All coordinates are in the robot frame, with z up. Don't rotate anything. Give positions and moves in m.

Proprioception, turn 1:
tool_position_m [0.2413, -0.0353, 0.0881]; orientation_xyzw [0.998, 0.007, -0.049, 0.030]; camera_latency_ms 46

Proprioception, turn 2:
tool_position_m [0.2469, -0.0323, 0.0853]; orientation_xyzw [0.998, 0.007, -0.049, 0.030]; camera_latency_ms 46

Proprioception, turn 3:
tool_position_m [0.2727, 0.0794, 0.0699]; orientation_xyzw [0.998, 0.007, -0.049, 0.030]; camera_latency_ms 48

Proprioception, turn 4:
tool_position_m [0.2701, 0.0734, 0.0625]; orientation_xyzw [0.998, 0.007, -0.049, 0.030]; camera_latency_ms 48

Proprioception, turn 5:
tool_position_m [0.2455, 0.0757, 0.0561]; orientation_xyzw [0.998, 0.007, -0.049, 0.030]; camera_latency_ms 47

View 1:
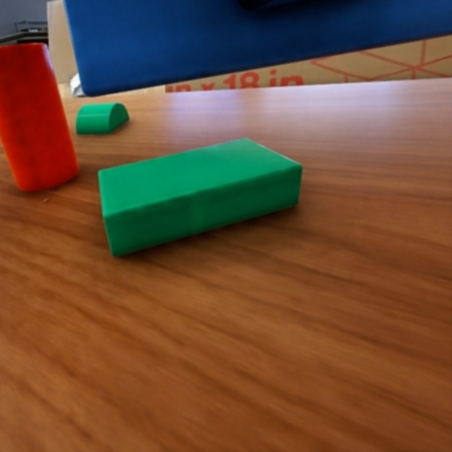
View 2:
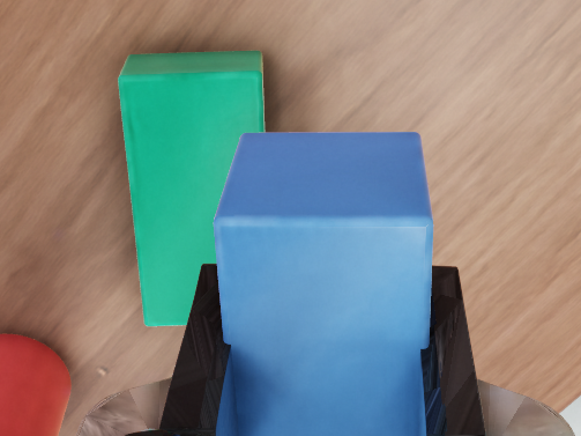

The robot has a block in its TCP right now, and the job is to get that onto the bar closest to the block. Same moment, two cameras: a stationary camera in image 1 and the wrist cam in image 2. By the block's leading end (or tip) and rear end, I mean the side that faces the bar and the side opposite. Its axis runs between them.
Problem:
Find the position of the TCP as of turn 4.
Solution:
[0.2701, 0.0734, 0.0625]
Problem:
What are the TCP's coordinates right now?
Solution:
[0.2455, 0.0757, 0.0561]
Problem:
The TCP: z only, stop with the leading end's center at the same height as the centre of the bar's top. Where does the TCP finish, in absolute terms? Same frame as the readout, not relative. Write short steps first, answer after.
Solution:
Now at [0.2455, 0.0757, 0.0561]
Move by [0.0000, 0.0000, -0.0319]
x: 0.2455 + 0.0000 = 0.2455
y: 0.0757 + 0.0000 = 0.0757
z: 0.0561 - 0.0319 = 0.0242
Answer: [0.2455, 0.0757, 0.0242]
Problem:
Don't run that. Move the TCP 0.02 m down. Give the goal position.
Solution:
[0.2455, 0.0757, 0.0361]
